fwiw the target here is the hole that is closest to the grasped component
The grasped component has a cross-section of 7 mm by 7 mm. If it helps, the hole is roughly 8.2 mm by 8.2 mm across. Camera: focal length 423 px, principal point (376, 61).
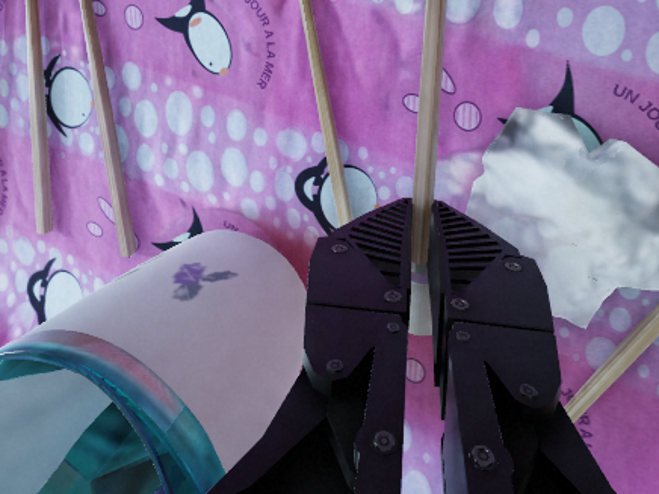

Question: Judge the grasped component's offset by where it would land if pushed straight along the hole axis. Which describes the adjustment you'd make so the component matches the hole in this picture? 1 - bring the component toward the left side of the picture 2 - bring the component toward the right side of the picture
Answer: 2
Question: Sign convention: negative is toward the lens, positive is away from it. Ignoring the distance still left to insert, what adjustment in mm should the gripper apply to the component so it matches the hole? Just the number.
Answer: 2
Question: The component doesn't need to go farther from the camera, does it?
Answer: Yes, it does.
